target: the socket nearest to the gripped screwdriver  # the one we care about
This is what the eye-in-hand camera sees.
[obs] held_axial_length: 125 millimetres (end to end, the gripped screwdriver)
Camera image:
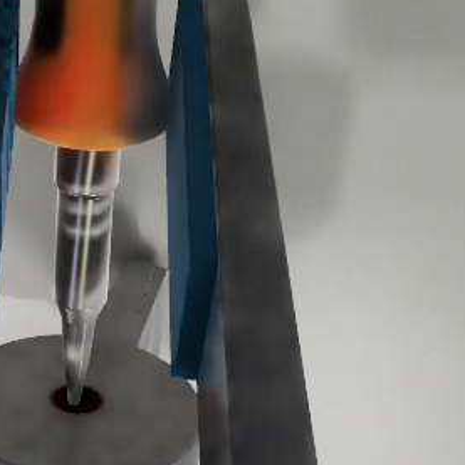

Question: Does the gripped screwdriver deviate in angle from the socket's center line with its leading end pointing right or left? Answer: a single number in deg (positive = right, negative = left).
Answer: 1
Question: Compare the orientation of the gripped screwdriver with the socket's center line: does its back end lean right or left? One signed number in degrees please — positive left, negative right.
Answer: 1
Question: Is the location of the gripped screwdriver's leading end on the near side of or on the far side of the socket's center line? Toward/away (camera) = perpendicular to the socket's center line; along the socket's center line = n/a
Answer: Near side
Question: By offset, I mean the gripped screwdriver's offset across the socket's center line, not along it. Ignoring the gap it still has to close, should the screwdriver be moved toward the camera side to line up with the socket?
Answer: No
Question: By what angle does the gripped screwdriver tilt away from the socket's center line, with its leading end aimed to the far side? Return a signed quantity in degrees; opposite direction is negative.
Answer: -1
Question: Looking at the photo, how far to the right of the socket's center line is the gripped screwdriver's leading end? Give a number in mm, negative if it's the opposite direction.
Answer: -0.4
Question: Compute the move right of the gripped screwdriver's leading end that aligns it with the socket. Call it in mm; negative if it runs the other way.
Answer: 0.4
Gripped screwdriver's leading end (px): x=73, y=402
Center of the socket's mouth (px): x=77, y=399
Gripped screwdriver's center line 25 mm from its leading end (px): x=82, y=250
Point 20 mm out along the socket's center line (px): x=86, y=280
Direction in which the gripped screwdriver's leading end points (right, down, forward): [-0.04, 0.96, 0.28]
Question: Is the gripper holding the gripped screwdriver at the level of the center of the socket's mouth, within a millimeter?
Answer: Yes
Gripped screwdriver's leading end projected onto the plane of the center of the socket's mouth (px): x=73, y=405
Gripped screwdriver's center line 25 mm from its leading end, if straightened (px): x=85, y=251
